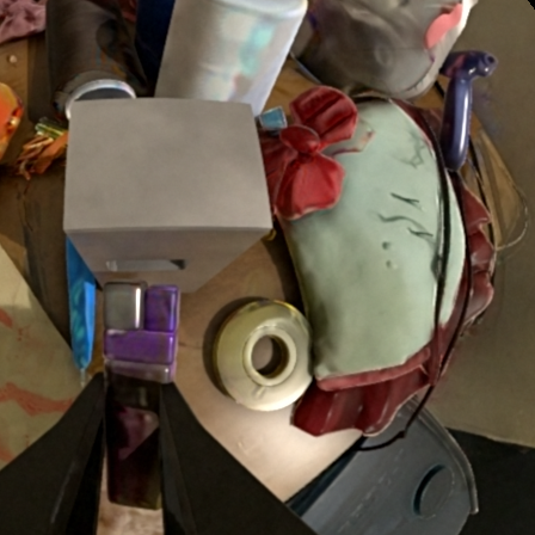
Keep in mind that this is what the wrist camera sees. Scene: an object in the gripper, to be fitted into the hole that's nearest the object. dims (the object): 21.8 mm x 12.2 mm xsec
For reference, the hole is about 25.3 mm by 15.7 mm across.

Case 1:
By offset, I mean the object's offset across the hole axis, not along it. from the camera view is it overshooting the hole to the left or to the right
to the left
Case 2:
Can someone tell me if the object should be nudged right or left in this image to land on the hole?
It should be nudged right.
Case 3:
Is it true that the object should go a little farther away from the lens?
Yes
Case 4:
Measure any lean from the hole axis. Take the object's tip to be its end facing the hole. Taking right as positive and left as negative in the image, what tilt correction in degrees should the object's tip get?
-3°
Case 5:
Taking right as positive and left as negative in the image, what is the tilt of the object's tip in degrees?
3°
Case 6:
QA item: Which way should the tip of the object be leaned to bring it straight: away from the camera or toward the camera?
The tip should be leaned 15° away from the camera.
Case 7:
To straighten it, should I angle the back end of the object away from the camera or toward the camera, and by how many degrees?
Toward the camera, 15 degrees
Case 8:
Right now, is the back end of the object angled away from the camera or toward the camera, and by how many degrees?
Away from the camera, 15 degrees
